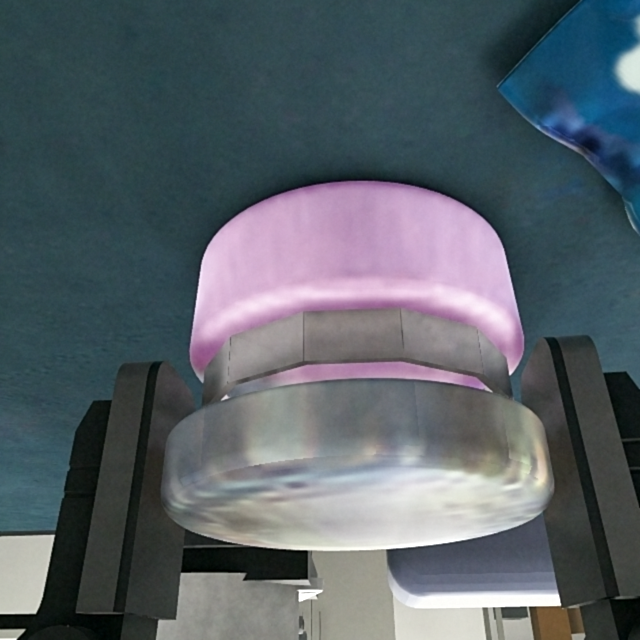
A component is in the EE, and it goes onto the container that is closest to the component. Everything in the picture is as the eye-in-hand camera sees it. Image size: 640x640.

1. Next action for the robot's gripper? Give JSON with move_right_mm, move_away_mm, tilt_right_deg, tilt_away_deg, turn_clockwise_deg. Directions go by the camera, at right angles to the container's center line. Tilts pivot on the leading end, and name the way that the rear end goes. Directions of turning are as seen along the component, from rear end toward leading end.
{"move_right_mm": 0.5, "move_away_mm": 6.1, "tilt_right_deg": -1, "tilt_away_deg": 1, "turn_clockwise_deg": 0}
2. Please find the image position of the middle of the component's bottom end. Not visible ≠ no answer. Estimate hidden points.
(354, 452)
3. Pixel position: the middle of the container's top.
(355, 420)
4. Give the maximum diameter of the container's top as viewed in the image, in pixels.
308
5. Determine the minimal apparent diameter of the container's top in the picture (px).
102
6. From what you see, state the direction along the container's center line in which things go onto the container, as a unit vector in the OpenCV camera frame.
[-0.01, -0.88, 0.47]
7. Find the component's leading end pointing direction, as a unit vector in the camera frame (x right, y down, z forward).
[-0.02, -0.87, 0.49]
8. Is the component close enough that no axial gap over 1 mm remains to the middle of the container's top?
no
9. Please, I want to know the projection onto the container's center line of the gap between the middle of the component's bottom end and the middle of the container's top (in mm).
7
